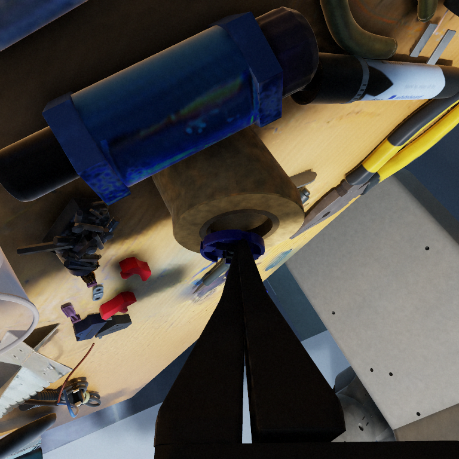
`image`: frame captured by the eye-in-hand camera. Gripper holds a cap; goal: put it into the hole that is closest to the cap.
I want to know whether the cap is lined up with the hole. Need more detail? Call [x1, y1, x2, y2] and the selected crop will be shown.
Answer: [140, 140, 310, 310]
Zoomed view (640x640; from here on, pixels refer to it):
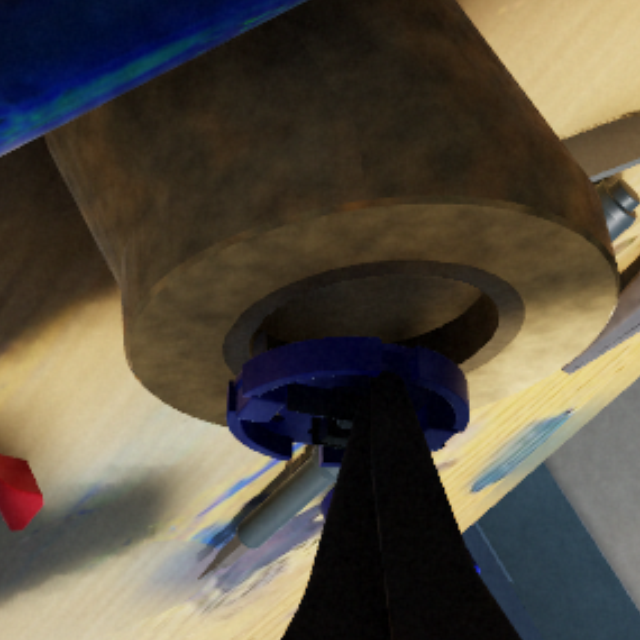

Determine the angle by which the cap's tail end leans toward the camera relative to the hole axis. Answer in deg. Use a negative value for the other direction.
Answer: 1.1

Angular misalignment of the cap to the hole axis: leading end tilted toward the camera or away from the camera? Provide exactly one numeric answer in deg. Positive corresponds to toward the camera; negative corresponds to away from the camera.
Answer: -1.1

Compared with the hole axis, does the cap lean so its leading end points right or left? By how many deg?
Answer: right, 6.3°

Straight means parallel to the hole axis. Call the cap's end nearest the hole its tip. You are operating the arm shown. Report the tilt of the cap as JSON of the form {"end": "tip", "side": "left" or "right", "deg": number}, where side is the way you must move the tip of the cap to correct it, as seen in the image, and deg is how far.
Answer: {"end": "tip", "side": "left", "deg": 6.3}

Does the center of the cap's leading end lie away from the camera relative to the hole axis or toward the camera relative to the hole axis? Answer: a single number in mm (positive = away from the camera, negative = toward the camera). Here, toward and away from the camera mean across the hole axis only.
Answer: -3

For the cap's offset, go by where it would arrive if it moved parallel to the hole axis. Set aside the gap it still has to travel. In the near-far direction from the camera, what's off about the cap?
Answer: It's too near the camera.

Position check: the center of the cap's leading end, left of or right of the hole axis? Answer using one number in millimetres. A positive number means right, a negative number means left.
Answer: -3

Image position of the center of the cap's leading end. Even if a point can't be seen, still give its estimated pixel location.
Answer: (347, 352)

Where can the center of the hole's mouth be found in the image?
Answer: (374, 337)

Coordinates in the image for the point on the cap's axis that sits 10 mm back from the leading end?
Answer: (348, 432)

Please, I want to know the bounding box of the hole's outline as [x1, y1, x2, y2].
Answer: [248, 274, 498, 391]

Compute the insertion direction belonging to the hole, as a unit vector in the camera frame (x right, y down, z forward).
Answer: [-0.12, -0.88, 0.45]

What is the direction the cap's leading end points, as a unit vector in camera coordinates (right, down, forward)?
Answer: [-0.01, -0.89, 0.46]

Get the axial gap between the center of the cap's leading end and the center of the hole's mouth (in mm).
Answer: 3 mm

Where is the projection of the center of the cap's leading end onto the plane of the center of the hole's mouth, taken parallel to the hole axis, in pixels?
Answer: (343, 330)
